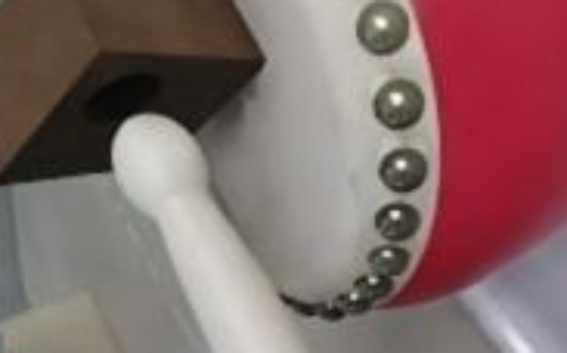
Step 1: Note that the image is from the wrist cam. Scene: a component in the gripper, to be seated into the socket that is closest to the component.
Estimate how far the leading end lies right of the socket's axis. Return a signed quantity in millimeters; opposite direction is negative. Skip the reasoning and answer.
-0.1
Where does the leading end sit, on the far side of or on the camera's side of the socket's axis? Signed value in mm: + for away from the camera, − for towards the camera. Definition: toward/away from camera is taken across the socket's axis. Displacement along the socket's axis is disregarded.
-5.0
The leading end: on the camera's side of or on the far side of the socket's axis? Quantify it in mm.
camera's side, 5.0 mm
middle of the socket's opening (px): (123, 98)
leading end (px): (134, 119)
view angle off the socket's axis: 65.5°
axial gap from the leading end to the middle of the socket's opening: 6.5 mm
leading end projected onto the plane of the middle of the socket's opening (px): (116, 87)
